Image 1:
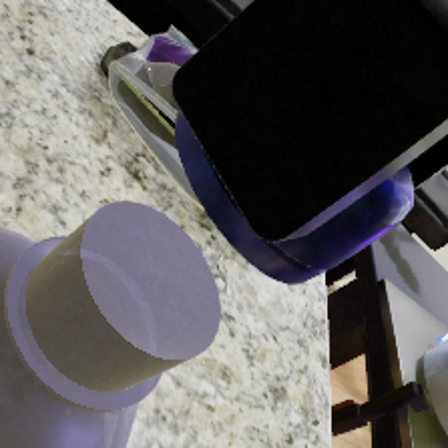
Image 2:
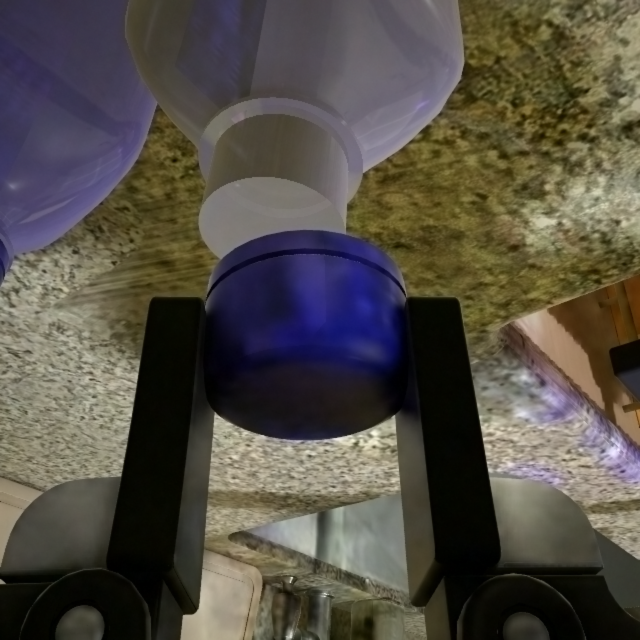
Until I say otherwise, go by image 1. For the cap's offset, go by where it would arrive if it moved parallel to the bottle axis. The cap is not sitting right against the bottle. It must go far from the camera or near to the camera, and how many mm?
Near to the camera, by 8.2 mm.
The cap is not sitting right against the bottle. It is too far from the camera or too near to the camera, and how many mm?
Too far from the camera, by 8.2 mm.
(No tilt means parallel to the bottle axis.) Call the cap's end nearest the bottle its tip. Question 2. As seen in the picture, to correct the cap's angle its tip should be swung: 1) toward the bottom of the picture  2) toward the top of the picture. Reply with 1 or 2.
1
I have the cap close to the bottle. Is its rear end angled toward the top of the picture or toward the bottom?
Bottom
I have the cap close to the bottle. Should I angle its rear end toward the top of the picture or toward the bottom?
Top
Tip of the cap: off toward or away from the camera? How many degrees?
Toward, 4°
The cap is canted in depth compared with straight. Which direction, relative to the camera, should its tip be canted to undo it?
Away from the camera
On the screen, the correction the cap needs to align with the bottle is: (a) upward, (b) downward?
(b) downward
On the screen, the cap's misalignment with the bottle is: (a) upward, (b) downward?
(a) upward
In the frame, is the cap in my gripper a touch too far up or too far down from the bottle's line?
up
